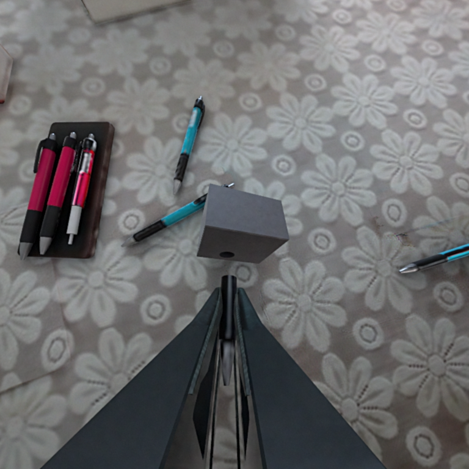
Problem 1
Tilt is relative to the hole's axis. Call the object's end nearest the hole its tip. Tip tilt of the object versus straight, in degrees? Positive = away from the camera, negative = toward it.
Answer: +9°
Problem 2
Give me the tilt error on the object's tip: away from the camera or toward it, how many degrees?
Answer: Away from the camera, 9°
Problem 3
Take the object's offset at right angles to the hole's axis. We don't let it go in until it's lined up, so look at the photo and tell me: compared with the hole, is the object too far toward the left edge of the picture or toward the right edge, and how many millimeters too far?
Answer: Toward the right edge, 2 mm
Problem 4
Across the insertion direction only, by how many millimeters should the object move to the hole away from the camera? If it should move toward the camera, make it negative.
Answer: +6 mm
